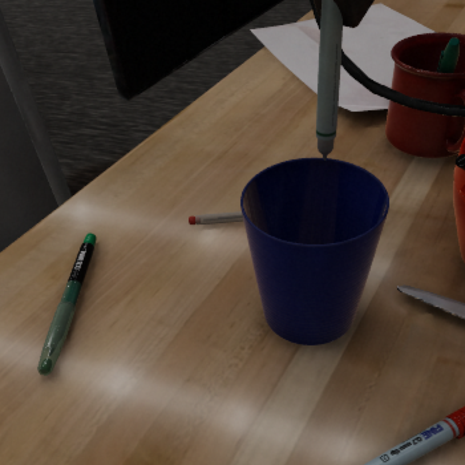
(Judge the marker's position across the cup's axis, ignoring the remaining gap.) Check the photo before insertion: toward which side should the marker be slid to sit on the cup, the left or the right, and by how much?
The left, 5.0 mm
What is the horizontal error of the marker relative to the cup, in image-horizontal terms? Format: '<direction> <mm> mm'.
right 5.0 mm
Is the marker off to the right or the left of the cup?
It's off to the right.
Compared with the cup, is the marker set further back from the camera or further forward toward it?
Further back
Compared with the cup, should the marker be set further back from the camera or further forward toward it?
Further forward
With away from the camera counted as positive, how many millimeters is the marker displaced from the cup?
10.5 mm
